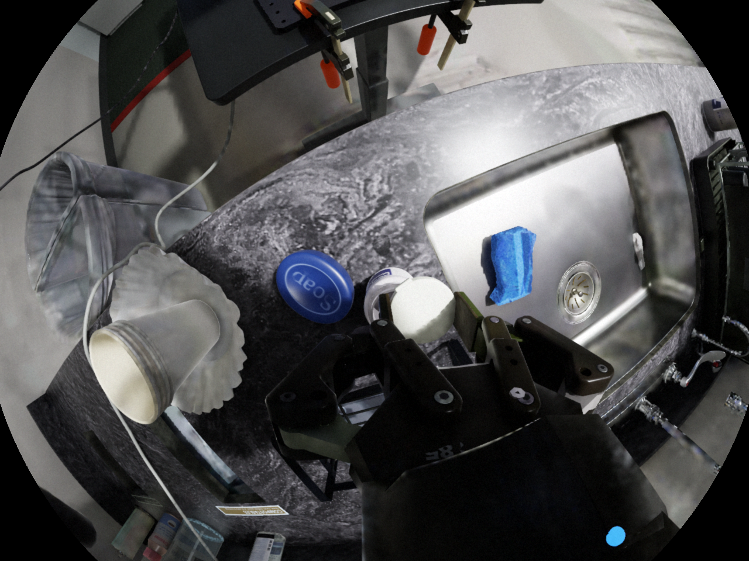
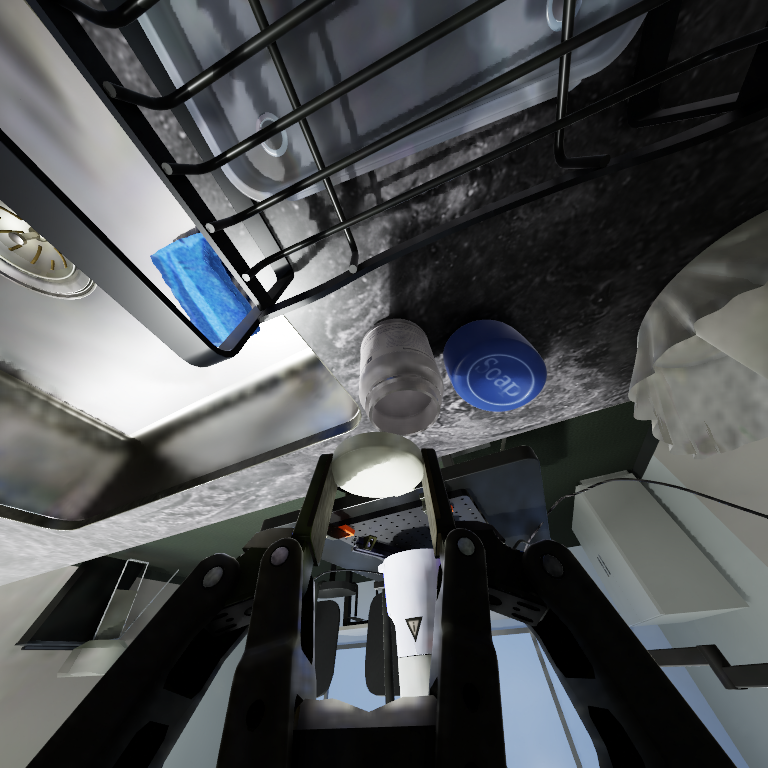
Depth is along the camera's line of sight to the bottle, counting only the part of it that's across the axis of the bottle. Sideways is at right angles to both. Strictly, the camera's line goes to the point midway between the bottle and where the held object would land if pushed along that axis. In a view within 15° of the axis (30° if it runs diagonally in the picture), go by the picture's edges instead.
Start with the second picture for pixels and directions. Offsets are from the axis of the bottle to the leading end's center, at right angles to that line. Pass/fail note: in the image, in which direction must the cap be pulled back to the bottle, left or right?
Right
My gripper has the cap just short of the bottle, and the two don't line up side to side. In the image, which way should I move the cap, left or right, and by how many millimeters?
Right, 15.4 mm
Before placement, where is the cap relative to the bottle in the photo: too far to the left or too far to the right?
It's too far to the left.
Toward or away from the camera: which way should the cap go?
Toward the camera
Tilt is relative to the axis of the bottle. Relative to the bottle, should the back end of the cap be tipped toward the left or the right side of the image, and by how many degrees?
Toward the right side, 1.9 degrees
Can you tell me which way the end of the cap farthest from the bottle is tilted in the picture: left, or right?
Left
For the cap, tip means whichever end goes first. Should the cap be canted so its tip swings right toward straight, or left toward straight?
Left
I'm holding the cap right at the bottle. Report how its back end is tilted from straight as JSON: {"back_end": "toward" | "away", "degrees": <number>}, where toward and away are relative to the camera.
{"back_end": "toward", "degrees": 2.4}
